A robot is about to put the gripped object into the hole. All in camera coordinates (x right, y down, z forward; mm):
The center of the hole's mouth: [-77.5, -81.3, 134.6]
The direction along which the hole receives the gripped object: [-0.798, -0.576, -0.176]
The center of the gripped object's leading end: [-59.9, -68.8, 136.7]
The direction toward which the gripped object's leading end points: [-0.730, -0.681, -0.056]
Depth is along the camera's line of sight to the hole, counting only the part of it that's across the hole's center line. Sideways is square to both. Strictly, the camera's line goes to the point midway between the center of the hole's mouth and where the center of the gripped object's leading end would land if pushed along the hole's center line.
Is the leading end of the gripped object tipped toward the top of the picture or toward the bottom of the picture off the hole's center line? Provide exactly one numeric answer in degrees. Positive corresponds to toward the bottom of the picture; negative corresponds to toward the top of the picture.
-6
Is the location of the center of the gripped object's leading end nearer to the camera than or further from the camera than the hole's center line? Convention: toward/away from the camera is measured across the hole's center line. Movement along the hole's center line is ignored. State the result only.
Nearer
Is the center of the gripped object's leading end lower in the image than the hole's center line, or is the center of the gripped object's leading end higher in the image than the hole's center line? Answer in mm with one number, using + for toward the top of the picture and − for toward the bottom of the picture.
0.4
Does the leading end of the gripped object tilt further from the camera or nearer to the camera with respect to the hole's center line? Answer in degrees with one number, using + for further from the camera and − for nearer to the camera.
8
